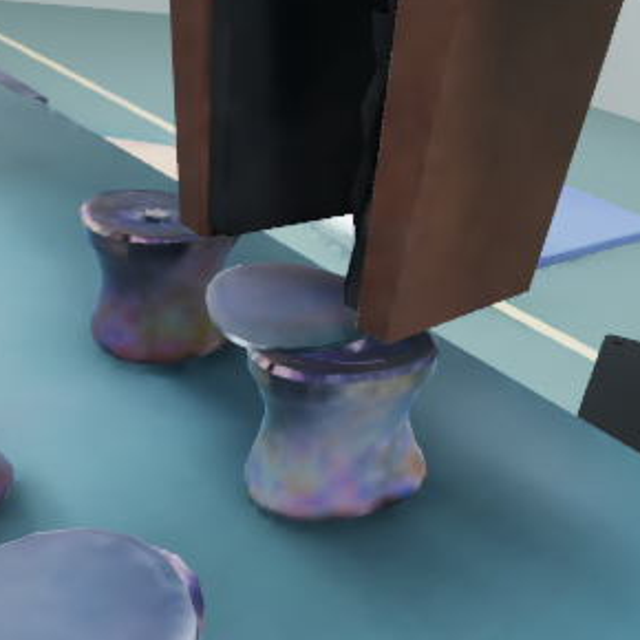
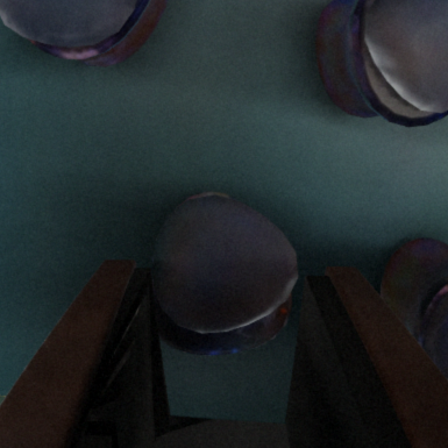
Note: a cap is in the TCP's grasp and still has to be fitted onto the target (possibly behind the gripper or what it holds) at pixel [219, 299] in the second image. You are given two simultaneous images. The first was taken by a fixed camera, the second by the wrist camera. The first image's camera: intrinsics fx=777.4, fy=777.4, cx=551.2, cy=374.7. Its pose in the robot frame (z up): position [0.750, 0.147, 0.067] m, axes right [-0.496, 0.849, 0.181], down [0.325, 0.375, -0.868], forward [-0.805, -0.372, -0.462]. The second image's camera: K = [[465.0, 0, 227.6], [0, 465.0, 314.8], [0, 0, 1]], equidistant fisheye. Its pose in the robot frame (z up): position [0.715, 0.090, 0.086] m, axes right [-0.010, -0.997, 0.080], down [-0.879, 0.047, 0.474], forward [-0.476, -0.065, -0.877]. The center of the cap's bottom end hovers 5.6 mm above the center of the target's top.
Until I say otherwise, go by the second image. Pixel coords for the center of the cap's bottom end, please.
(221, 266)
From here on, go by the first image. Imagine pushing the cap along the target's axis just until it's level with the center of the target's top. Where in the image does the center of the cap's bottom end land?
(293, 352)
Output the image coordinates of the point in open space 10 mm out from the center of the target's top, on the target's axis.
(346, 259)
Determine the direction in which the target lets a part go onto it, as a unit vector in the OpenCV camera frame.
[-0.18, 0.87, 0.46]
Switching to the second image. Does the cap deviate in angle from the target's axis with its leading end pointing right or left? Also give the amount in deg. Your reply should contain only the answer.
Right, 3°
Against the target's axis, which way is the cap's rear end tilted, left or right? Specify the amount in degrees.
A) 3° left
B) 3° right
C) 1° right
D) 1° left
A
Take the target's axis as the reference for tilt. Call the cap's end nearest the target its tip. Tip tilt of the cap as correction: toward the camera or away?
As correction, the tip should be tilted 2° toward the camera.
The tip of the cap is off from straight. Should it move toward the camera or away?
toward
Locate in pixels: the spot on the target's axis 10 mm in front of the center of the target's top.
(224, 332)
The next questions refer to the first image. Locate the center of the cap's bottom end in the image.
(295, 309)
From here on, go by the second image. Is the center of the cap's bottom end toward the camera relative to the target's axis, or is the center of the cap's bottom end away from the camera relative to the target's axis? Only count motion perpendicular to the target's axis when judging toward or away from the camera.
Toward
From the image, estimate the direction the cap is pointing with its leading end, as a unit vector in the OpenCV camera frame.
[-0.03, -0.46, 0.89]
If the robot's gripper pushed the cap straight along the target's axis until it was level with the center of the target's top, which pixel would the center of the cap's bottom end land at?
(218, 252)
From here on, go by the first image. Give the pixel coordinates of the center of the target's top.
(342, 334)
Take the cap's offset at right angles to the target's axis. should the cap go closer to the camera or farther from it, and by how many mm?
farther from the camera, 6 mm
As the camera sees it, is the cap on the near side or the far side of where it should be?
the near side
